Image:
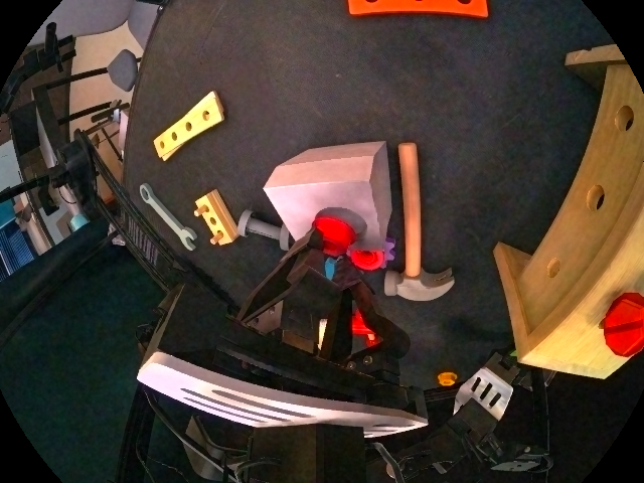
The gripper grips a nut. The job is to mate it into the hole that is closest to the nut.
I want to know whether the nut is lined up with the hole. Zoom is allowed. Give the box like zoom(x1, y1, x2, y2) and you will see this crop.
zoom(280, 160, 390, 270)
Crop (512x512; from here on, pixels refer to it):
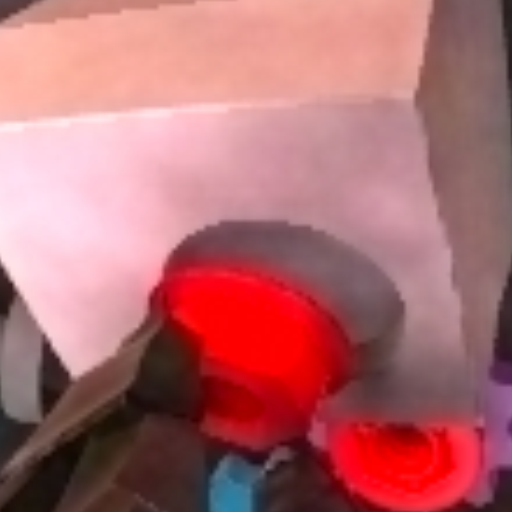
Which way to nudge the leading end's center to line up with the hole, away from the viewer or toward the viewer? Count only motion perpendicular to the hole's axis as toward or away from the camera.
Toward
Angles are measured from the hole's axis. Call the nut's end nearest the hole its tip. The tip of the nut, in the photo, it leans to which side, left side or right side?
right
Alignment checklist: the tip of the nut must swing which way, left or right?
left
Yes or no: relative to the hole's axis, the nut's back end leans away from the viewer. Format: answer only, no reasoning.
Yes
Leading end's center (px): (251, 334)
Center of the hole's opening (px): (282, 309)
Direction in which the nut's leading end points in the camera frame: [0.32, -0.82, 0.48]
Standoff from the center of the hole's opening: 1.7 mm
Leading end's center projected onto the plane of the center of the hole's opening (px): (253, 326)
